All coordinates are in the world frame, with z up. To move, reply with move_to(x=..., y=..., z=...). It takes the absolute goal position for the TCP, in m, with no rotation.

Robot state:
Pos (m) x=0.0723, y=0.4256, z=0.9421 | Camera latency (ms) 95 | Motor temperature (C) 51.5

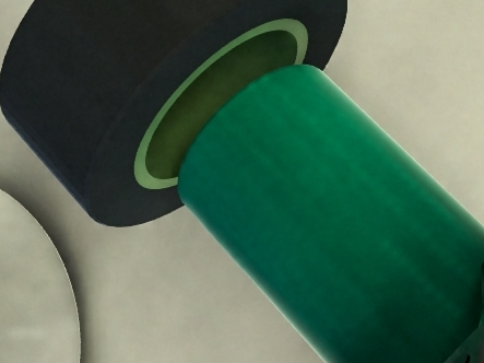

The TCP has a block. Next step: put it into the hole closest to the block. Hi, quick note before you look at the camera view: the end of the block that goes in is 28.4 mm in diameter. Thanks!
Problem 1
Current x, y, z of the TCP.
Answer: x=0.0723, y=0.4256, z=0.9421
